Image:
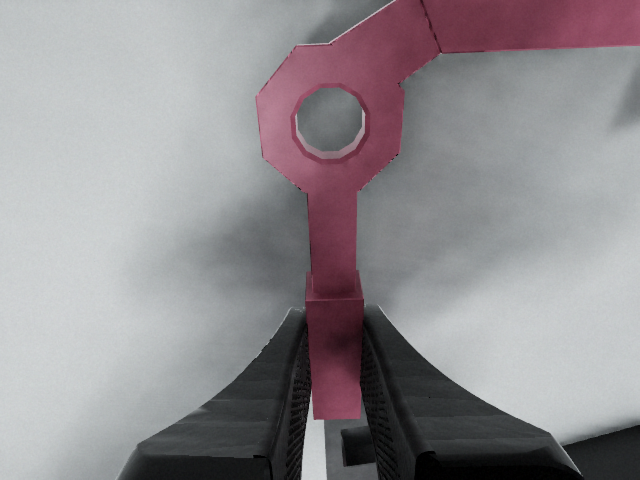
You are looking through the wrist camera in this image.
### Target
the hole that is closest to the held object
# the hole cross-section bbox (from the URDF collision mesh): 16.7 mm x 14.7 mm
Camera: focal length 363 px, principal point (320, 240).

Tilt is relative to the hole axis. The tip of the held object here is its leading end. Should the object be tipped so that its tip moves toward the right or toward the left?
Its tip should move toward the right.
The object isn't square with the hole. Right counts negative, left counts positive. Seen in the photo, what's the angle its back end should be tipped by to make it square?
8°
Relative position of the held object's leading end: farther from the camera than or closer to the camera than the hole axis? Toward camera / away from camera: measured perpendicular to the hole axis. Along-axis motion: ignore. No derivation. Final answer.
Farther
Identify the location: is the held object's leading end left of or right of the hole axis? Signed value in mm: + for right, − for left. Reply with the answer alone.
-6
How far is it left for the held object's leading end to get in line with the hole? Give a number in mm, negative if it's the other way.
-6
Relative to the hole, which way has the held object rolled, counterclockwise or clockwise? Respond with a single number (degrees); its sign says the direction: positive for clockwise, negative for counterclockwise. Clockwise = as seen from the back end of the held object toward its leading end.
2
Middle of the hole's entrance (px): (362, 444)
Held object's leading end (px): (336, 401)
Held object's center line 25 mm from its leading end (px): (335, 351)
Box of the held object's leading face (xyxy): [313, 384, 360, 420]
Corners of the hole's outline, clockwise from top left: (340, 429), (380, 423), (387, 460), (343, 467)
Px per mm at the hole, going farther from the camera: 2.5
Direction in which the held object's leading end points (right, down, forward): [0.04, 0.87, 0.50]
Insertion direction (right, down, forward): [0.18, 0.85, 0.50]
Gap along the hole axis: 27 mm
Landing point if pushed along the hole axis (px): (347, 445)
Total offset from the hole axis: 6 mm
